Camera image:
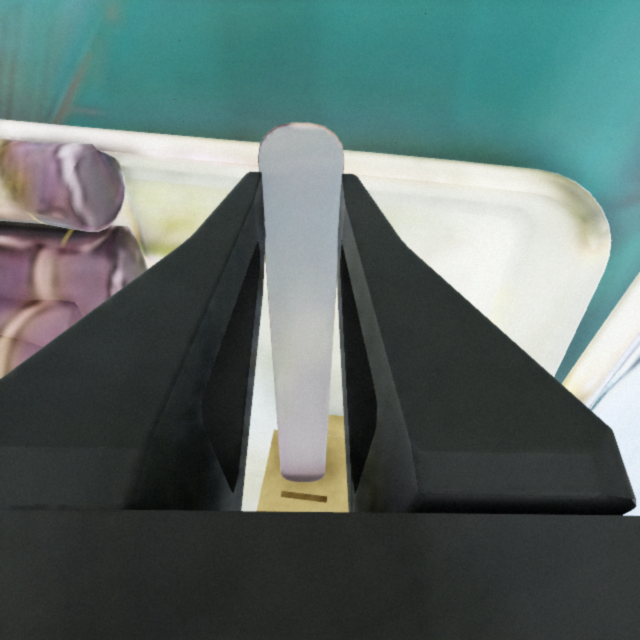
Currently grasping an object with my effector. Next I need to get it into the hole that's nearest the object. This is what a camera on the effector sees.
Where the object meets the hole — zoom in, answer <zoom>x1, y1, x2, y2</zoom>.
<zoom>240, 390, 370, 520</zoom>
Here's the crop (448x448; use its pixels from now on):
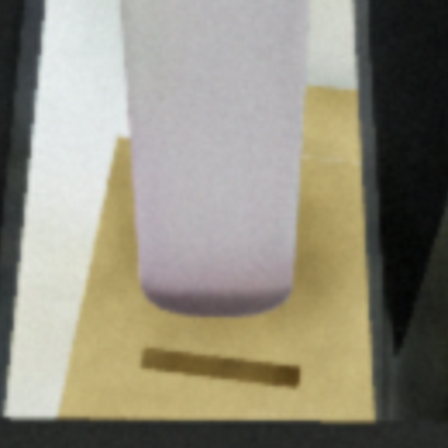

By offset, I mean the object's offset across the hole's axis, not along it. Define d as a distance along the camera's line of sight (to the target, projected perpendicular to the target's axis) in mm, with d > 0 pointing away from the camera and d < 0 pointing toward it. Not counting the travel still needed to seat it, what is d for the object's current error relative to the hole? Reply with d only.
5.6

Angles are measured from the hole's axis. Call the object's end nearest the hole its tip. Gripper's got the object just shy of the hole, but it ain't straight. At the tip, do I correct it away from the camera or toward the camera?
Away

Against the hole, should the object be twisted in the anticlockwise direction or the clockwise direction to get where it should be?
clockwise

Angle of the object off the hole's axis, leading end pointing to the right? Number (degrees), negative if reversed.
-7

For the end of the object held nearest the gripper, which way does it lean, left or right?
right
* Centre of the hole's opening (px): (220, 367)
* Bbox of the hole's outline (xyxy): [139, 347, 301, 388]
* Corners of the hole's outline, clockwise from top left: (143, 347), (301, 367), (298, 388), (139, 368)
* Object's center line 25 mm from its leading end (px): (216, 205)
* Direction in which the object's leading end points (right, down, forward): [-0.02, 0.69, 0.72]
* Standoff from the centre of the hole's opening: 1.9 mm
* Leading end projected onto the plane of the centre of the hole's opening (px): (218, 318)
